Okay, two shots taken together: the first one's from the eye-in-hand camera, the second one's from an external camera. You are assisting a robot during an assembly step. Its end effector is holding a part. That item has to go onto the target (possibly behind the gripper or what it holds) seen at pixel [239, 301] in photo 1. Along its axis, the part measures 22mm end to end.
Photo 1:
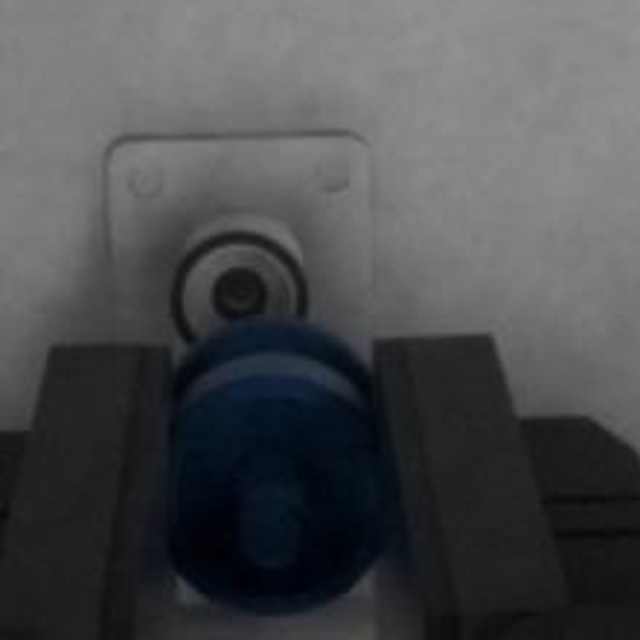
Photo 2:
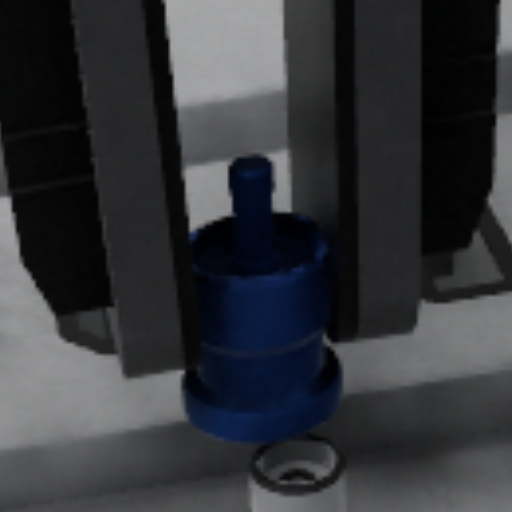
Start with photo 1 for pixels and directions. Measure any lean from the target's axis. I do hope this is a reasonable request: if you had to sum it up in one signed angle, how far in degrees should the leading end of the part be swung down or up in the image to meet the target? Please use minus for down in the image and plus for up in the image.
-4°

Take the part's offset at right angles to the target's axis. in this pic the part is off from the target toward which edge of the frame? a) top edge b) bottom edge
b

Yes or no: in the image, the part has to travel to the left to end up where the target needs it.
Yes
